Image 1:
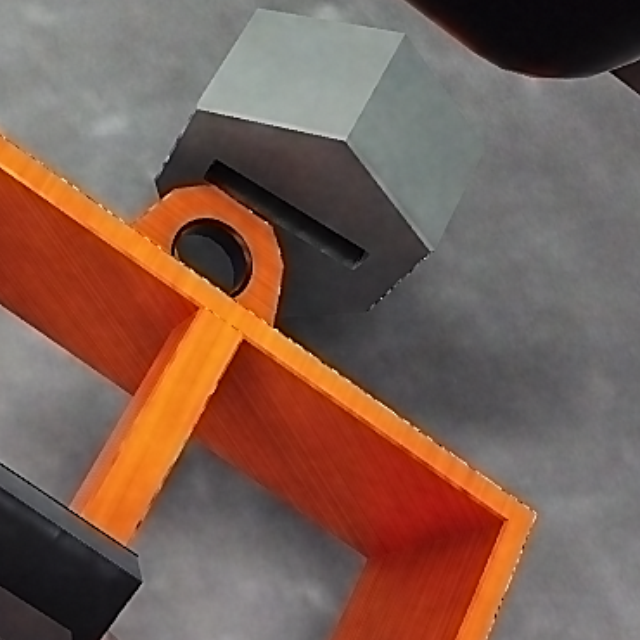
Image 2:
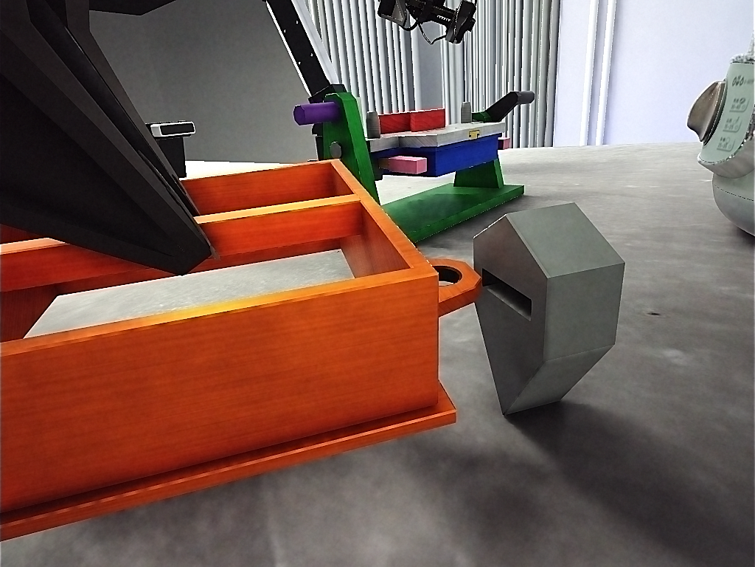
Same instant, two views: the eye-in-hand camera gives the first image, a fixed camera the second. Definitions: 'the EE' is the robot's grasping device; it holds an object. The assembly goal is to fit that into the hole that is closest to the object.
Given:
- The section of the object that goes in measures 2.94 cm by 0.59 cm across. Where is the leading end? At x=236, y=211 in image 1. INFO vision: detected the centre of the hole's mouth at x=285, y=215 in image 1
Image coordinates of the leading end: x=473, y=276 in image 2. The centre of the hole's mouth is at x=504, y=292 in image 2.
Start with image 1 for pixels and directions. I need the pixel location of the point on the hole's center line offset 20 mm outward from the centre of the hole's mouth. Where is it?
x=234, y=304
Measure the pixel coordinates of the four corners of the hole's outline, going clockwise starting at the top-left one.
x=215, y=158, x=370, y=254, x=353, y=271, x=202, y=178
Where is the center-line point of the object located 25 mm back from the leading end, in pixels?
x=168, y=327
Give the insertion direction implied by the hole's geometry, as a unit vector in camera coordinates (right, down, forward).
[0.48, -0.77, 0.42]
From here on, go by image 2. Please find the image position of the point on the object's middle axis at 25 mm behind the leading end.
x=402, y=290
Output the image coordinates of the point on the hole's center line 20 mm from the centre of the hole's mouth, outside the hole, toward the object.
x=446, y=303
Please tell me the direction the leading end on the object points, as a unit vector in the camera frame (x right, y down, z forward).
[0.96, -0.18, 0.19]
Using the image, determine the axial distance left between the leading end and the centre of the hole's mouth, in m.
0.007
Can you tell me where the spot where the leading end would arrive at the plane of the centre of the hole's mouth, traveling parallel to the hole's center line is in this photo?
x=492, y=273
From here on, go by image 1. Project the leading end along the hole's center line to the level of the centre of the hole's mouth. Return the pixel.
x=254, y=180
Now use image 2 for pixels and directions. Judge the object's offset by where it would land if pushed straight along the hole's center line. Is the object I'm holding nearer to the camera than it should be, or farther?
It's farther than it should be.
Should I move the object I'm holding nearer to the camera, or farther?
I should move it nearer.
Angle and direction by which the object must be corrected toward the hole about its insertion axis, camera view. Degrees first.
7° counterclockwise
